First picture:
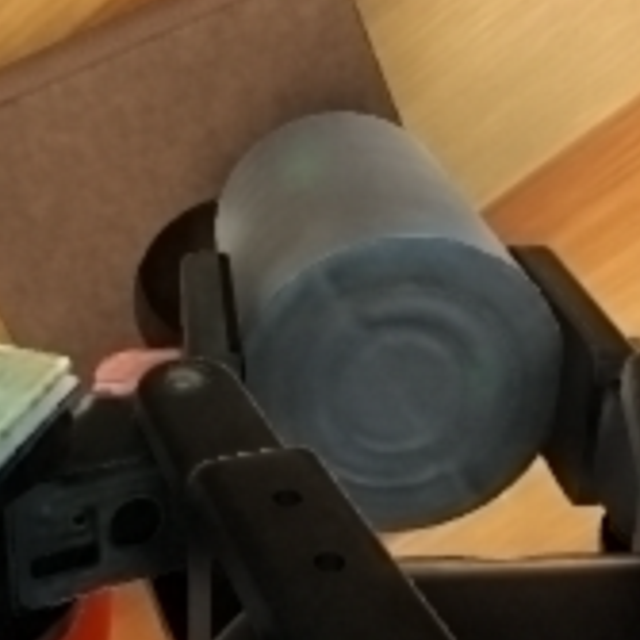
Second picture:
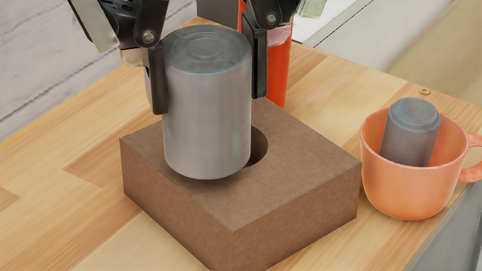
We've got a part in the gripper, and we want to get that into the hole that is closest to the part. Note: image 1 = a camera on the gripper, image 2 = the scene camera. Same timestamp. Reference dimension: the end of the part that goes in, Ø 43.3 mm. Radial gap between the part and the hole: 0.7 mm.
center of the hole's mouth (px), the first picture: (246, 300)
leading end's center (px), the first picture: (334, 227)
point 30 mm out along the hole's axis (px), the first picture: (255, 374)
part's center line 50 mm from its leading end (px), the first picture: (384, 352)
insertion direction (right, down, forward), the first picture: [-0.02, -0.37, 0.93]
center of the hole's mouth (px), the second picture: (226, 144)
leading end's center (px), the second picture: (207, 152)
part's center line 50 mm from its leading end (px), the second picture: (205, 68)
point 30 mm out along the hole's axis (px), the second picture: (226, 97)
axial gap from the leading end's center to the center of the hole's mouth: 12.3 mm
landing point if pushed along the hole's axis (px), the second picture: (207, 171)
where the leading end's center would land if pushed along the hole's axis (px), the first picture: (326, 203)
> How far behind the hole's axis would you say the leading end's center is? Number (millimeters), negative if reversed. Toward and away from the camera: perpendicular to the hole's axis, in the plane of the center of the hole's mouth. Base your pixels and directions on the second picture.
-23.4
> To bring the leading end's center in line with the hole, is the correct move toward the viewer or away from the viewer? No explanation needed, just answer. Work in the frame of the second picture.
away
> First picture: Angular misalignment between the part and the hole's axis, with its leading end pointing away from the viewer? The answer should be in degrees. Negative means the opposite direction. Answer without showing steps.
1.0
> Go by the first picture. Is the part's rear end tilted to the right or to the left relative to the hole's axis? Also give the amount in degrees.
right, 1.1°
